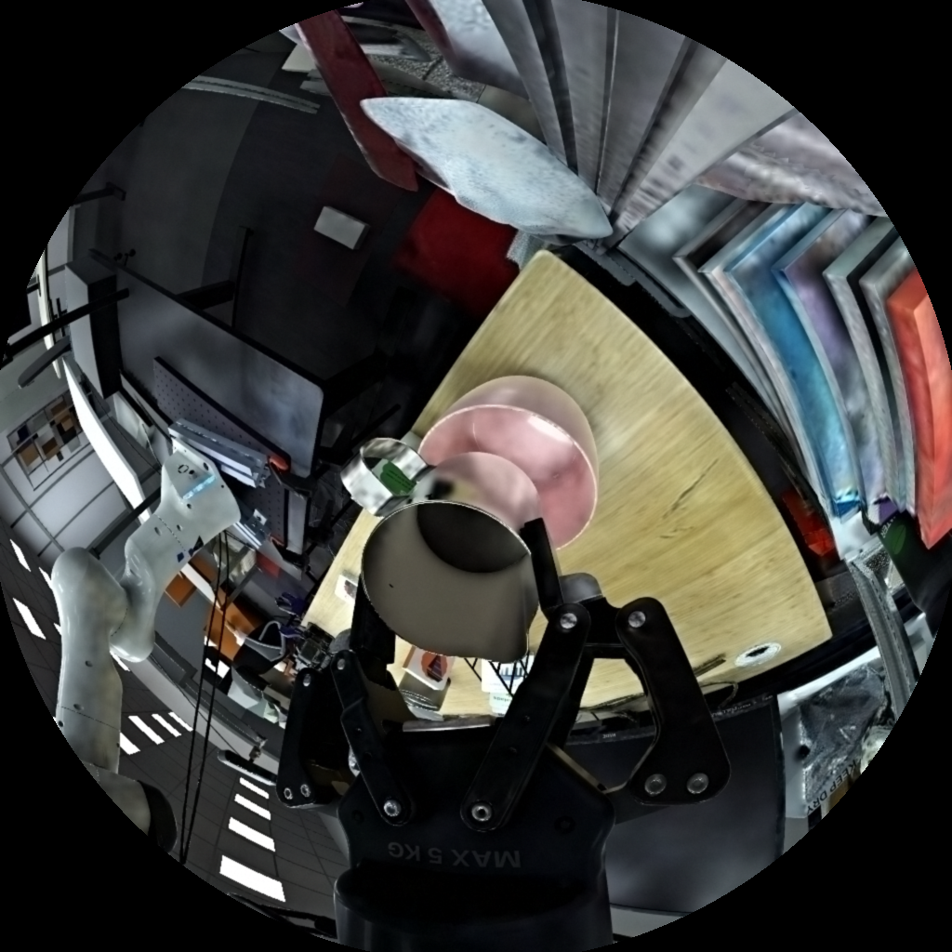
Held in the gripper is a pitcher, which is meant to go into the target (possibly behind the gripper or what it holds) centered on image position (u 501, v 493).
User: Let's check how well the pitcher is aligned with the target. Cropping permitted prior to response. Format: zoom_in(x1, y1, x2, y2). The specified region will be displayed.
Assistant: zoom_in(230, 300, 680, 750)
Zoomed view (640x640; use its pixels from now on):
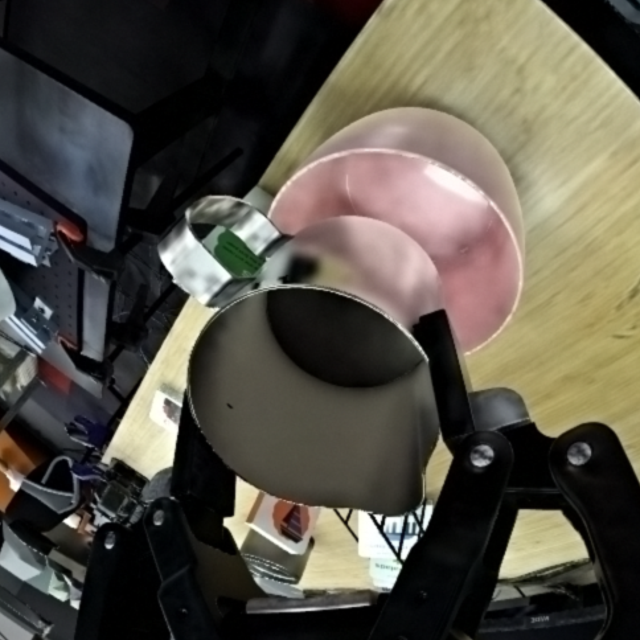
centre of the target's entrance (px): [387, 274]
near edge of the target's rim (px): [433, 164]
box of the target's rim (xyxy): [267, 153, 518, 363]
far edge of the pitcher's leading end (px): [322, 382]
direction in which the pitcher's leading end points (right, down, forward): [0.14, -0.21, 0.97]
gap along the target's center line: 30 mm
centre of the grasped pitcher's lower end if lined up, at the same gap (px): [370, 316]
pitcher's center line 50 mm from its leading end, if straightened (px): [310, 399]
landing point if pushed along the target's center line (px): [370, 265]
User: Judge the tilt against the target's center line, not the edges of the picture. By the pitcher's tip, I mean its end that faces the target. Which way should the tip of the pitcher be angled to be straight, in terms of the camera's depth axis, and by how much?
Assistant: Toward the camera, 25°
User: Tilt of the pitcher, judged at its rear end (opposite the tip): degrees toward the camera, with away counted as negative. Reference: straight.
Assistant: 25°
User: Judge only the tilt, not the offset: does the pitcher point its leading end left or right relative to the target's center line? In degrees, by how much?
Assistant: left, 1 degree
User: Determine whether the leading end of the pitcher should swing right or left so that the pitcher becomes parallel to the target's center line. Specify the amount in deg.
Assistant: right, 1 degree
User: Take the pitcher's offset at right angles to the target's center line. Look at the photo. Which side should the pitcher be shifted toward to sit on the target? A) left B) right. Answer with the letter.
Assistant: B
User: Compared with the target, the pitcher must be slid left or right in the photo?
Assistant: Right
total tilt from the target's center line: 25 degrees
